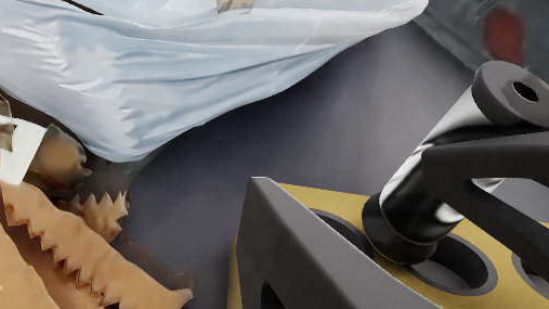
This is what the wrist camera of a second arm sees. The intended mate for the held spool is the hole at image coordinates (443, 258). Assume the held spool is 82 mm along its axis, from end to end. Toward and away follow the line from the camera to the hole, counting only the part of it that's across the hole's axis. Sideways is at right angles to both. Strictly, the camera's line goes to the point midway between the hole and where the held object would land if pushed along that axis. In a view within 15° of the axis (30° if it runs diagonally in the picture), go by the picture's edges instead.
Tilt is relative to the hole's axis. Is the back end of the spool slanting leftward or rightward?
It slants rightward.
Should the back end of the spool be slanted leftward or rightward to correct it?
It should be slanted leftward.
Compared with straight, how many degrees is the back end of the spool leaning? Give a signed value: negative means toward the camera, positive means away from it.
-12°
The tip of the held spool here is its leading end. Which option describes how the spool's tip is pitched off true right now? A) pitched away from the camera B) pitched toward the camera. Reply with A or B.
A
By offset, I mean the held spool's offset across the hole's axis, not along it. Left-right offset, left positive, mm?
18 mm
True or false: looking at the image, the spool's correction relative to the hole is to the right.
True
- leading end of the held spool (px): (394, 232)
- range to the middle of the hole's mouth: 34.3 cm
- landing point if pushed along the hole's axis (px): (389, 245)
